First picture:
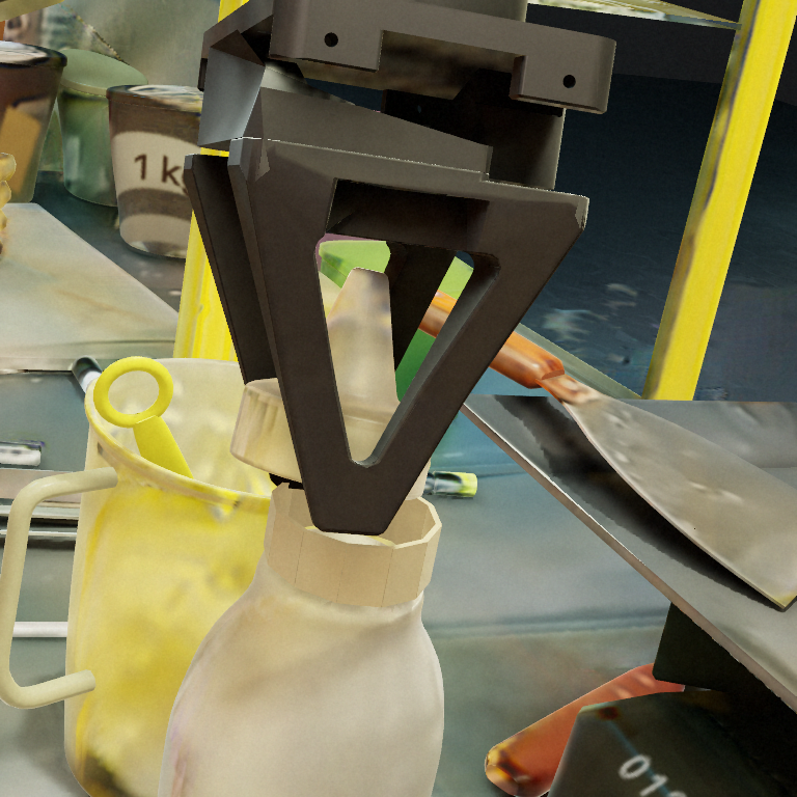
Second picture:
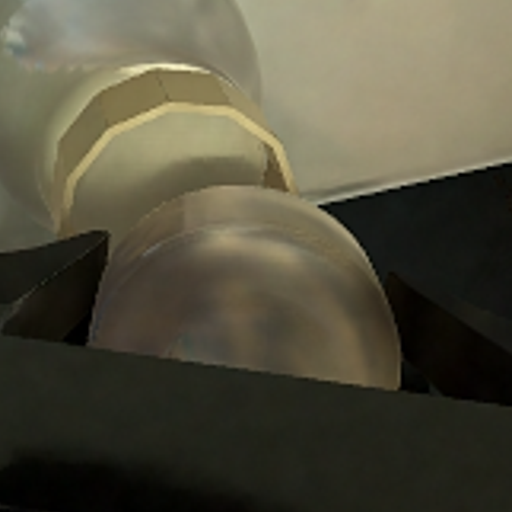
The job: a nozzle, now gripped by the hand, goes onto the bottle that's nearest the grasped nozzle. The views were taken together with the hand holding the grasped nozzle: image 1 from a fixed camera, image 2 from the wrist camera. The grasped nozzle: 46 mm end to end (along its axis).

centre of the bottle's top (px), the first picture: (356, 508)
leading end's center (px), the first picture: (325, 477)
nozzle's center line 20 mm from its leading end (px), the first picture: (343, 387)
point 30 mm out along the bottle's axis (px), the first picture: (379, 386)
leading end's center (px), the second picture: (239, 314)
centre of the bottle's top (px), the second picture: (181, 216)
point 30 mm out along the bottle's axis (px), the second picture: (223, 327)
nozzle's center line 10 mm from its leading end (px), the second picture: (237, 347)
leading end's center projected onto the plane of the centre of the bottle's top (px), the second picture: (223, 275)
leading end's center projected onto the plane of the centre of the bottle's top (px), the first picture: (317, 522)
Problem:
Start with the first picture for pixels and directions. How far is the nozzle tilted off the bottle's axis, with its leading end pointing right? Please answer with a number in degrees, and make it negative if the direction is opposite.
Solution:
-0.8
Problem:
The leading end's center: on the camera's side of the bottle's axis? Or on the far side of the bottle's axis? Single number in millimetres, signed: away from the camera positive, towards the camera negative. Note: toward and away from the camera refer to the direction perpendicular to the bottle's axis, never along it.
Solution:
-10.8
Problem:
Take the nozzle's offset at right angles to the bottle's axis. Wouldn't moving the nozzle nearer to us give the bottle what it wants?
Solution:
No
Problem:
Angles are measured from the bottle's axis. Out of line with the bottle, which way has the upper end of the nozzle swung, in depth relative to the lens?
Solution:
Away from the lens
